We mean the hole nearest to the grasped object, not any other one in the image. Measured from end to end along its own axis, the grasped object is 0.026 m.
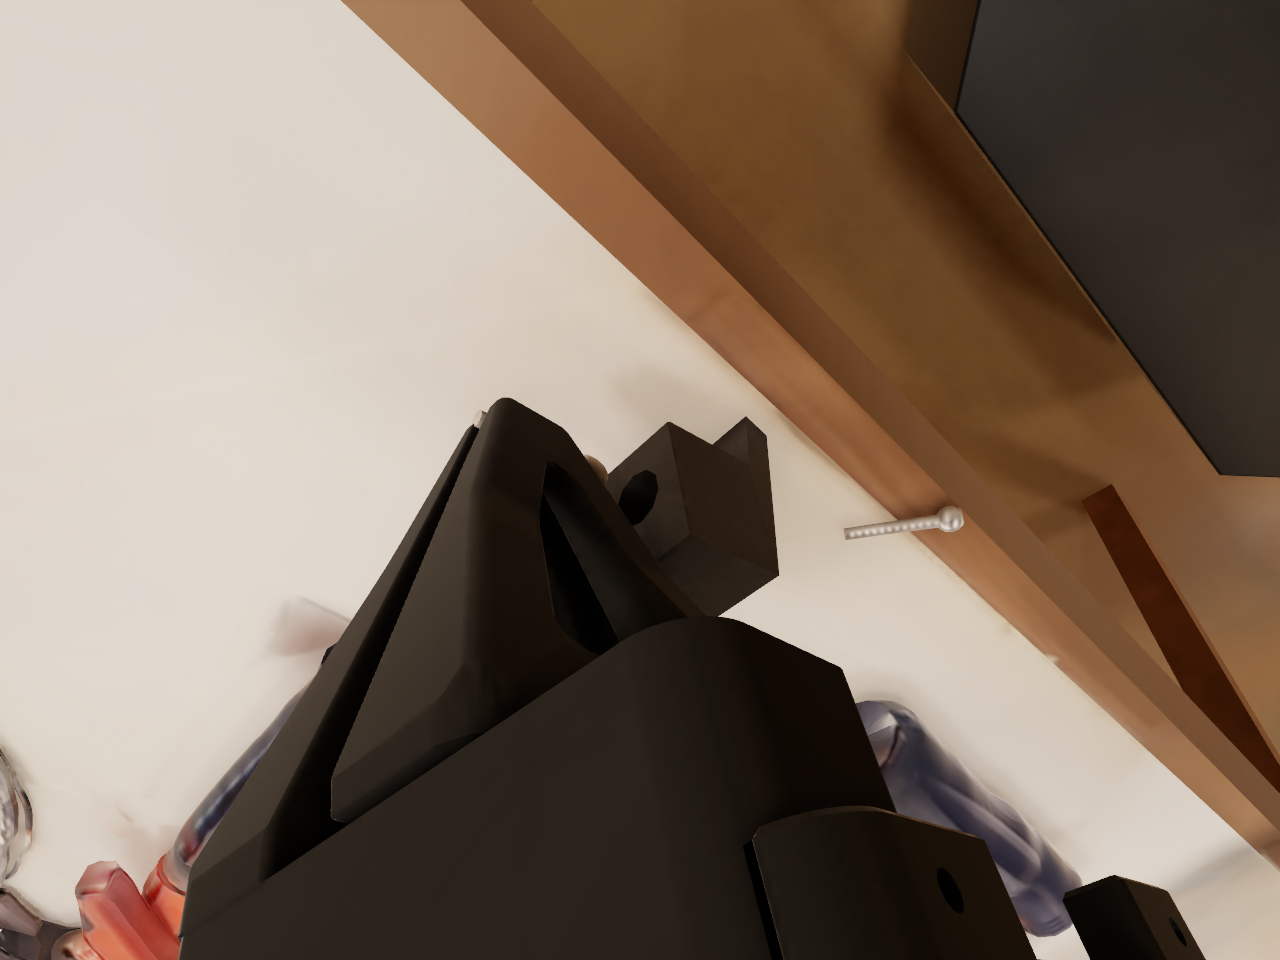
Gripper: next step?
Shift the grasped object 3 mm nearer to the camera. Then slide it straight in.
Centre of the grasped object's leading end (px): [601, 480]
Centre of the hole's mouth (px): [637, 498]
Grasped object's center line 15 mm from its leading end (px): [533, 447]
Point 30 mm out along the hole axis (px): [497, 433]
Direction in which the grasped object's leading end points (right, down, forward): [0.75, 0.38, 0.55]
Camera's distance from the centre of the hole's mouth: 15.4 cm
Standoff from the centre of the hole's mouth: 7 mm
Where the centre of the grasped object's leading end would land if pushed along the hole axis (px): [629, 494]
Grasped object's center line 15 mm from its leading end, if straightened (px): [532, 449]
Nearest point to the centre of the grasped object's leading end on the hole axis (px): [608, 485]
